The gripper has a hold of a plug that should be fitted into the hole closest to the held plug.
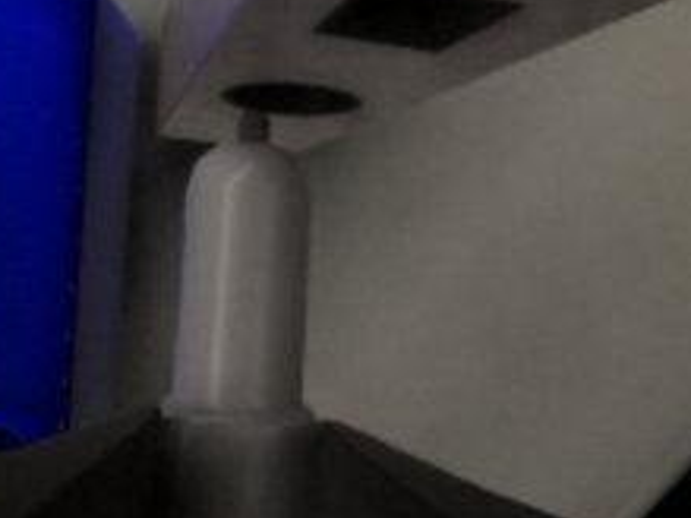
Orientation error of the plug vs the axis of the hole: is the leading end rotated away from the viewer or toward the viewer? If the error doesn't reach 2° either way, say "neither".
away

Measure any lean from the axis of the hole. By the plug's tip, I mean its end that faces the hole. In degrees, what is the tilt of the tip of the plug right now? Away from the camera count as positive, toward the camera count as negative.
+6°

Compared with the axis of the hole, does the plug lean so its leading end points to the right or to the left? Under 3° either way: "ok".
ok

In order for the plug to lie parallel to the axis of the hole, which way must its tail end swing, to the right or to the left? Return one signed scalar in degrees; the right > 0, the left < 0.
0

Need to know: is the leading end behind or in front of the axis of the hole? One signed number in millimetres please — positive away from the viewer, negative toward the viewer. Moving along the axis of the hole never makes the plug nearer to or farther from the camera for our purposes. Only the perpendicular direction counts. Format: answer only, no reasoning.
-8

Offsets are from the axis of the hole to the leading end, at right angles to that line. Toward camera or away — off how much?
8 mm toward the camera.

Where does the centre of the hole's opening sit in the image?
[290, 101]

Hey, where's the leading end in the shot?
[254, 110]

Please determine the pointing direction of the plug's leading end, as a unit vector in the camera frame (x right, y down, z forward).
[0.06, -1.00, 0.02]

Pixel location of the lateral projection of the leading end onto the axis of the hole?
[289, 123]

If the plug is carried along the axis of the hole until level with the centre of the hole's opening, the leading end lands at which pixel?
[256, 86]
